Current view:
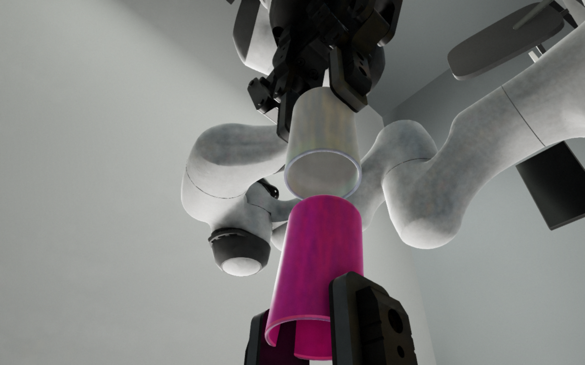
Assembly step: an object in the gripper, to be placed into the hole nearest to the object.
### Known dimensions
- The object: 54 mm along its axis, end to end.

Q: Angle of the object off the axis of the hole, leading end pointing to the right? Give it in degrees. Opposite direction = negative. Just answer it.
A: 3

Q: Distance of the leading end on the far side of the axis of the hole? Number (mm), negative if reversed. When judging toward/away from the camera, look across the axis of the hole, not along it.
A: -1.5

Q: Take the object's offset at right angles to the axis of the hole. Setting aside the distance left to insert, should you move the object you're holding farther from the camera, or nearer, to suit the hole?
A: Farther

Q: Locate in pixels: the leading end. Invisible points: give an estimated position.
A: [325, 214]

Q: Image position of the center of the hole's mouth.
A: [322, 178]

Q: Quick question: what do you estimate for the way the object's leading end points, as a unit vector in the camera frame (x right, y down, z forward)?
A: [0.08, -0.70, 0.71]

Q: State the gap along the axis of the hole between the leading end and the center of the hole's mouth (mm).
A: 22.5 mm

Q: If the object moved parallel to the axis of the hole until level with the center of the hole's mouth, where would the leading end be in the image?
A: [323, 176]

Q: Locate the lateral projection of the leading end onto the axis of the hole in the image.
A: [324, 216]

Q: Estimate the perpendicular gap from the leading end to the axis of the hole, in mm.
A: 1.6 mm
